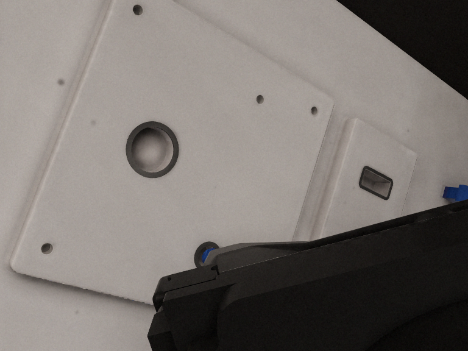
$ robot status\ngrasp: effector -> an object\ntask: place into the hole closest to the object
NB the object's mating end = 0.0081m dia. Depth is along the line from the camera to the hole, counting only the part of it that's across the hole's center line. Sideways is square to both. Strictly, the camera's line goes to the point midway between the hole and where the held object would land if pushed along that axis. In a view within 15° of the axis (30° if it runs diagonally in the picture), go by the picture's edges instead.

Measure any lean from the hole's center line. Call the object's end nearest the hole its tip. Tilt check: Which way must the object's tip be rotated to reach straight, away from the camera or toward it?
The tip must be rotated 13° toward the camera.
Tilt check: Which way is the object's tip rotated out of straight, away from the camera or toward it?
The tip is rotated 13° away from the camera.
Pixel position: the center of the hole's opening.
(207, 256)
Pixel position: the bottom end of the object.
(211, 257)
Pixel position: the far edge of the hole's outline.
(216, 260)
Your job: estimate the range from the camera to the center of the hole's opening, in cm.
20.4 cm
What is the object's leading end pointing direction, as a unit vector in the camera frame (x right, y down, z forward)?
[-0.29, -0.07, 0.95]
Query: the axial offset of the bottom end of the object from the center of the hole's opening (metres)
0.0034
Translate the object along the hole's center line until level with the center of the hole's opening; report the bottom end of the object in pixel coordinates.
(207, 256)
